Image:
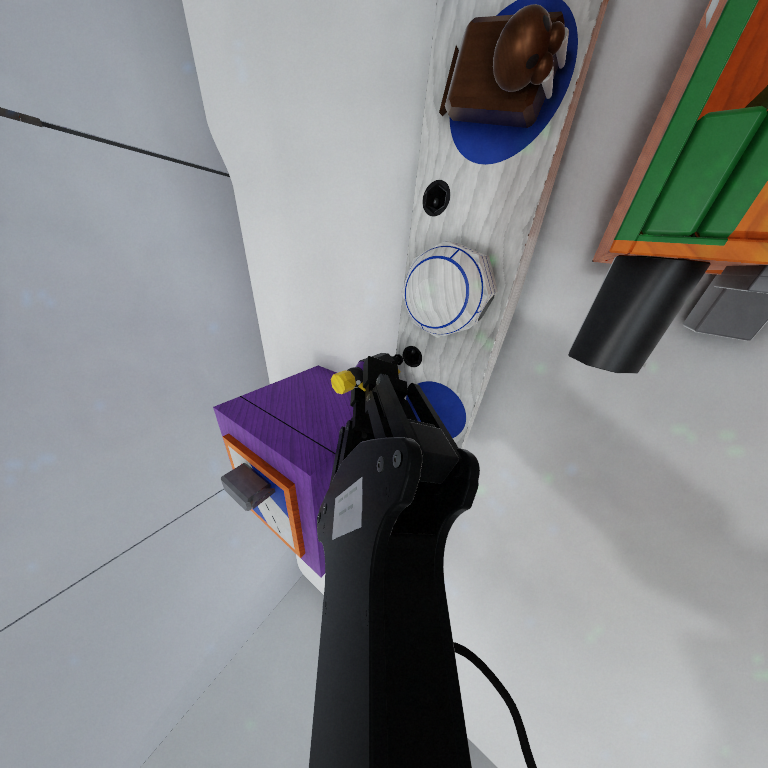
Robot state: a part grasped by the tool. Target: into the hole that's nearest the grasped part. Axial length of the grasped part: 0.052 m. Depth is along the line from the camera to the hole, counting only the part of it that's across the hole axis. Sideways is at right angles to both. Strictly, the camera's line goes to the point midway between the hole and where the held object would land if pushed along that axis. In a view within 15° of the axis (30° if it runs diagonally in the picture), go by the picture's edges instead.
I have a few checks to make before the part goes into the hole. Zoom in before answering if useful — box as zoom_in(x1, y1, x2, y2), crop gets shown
zoom_in(350, 330, 450, 430)
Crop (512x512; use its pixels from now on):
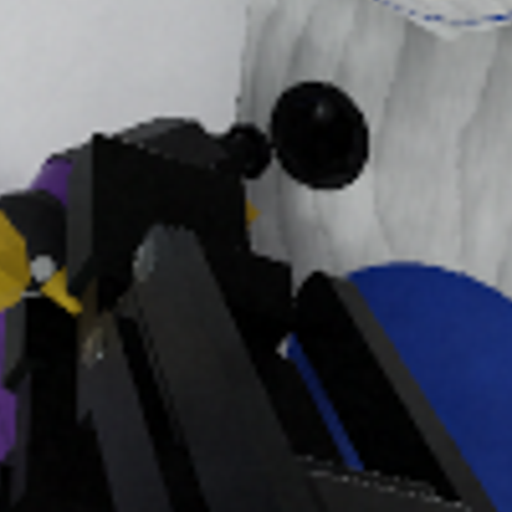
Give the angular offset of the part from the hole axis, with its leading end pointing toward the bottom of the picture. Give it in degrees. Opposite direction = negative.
4
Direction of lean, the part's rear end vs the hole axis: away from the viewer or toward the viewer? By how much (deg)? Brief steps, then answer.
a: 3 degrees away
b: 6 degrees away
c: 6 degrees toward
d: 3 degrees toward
If it were straight, the part would be seen about 35° from end-on
It's seen about 41° from end-on
Its rear end leans 41 - 35 = 6° away from the viewer, so its leading end points toward the viewer
=> b
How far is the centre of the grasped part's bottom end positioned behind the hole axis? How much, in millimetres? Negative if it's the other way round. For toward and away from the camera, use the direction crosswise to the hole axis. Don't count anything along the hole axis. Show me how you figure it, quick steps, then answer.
Leading end at (257, 146), hole at (318, 136)
Gap along the axis ≈ 1.3 mm
Pushed straight in, it lands at (262, 143)
Its miss has a component of 52.1 px away from the viewer
Scale that way ≈ 6.75 px/mm
Offset = 52.1 / 6.75 = 7.7 mm
=> 7.7
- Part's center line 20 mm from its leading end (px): (151, 190)
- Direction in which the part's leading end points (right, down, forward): [0.65, -0.32, 0.69]
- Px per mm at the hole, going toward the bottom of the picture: 8.2
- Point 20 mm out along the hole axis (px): (232, 186)
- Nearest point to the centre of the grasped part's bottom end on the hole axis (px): (313, 139)
